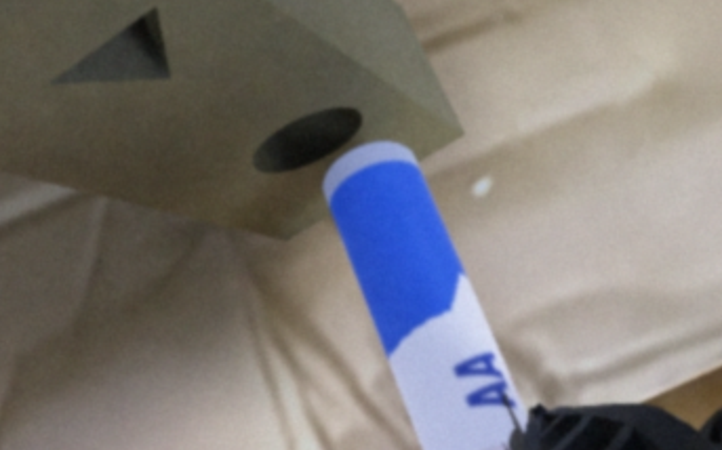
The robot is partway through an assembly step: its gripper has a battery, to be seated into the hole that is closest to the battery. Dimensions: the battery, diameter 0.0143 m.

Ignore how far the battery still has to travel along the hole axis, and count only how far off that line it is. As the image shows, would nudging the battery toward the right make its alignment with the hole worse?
Yes
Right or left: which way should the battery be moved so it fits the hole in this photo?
left
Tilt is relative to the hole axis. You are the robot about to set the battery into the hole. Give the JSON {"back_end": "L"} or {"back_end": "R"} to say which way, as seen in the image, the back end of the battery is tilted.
{"back_end": "L"}
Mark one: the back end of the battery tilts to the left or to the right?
left
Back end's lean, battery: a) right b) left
b
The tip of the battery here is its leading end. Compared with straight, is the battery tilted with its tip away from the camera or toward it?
It's tilted with its tip away from the camera.
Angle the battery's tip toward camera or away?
toward
